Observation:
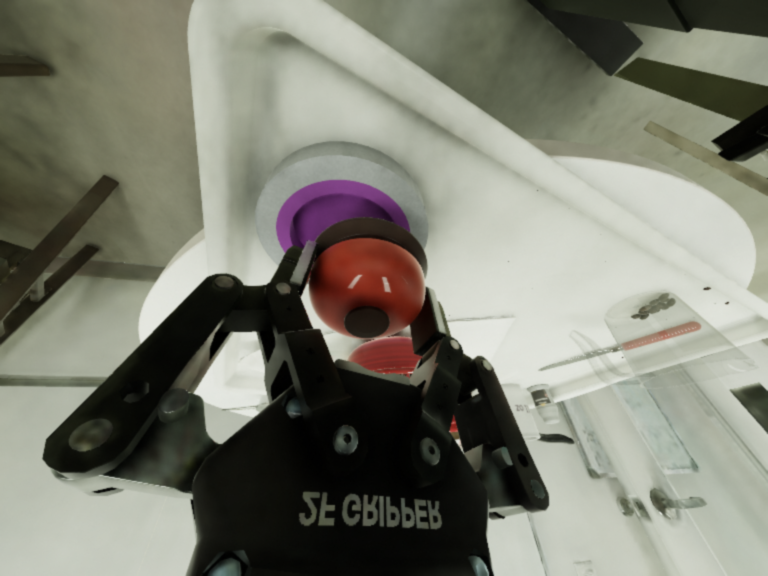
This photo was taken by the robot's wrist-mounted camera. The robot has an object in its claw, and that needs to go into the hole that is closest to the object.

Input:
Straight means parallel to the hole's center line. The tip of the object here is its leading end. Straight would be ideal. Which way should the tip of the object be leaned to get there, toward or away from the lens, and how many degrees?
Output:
Toward the lens, 7°

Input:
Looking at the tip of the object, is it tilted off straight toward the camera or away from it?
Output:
Away

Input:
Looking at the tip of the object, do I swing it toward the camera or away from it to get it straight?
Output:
Toward

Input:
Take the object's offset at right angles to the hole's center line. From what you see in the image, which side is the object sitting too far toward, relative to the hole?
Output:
The right

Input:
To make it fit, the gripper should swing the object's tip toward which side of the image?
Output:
Left

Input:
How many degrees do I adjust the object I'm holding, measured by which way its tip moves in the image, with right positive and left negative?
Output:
-4°

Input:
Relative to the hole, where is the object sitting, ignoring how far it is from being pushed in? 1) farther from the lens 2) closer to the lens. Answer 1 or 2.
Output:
2

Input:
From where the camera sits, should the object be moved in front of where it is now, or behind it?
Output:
behind

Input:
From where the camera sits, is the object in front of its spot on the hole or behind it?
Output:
in front
